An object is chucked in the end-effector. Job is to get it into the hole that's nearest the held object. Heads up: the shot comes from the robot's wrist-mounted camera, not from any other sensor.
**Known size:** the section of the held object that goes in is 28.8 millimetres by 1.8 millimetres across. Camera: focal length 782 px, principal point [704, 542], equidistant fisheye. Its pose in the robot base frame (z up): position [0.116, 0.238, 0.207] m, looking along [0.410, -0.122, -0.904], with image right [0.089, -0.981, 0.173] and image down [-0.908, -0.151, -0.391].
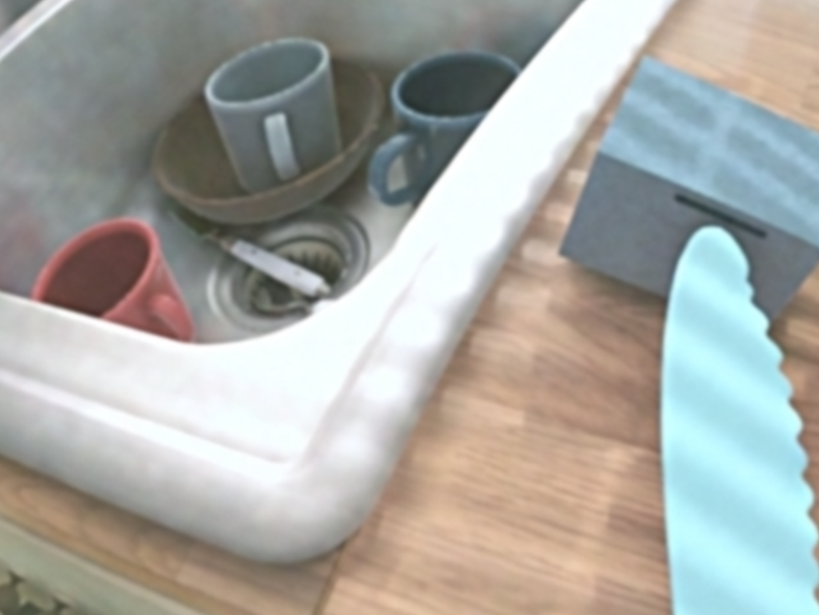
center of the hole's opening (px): [721, 216]
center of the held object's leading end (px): [715, 228]
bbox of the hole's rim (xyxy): [673, 194, 767, 237]
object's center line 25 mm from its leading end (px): [718, 294]
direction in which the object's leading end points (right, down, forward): [-0.02, -0.93, 0.36]
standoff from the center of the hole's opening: 5.8 mm
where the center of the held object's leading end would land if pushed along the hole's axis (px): [719, 216]
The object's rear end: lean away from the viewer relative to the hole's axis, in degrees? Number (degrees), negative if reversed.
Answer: +2.3
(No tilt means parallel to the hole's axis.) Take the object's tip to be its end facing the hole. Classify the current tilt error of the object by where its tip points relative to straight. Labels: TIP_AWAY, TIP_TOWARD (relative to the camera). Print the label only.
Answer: TIP_TOWARD
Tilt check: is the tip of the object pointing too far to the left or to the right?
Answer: left
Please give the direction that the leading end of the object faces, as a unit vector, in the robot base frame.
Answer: [0.99, 0.12, 0.04]
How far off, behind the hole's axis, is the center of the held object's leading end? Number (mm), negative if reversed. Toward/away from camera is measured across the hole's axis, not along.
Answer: +0.2
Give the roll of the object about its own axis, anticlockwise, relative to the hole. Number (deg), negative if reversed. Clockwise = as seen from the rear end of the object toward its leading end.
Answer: 0.0
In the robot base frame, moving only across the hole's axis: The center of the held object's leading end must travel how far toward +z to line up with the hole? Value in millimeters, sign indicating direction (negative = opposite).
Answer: +0.2
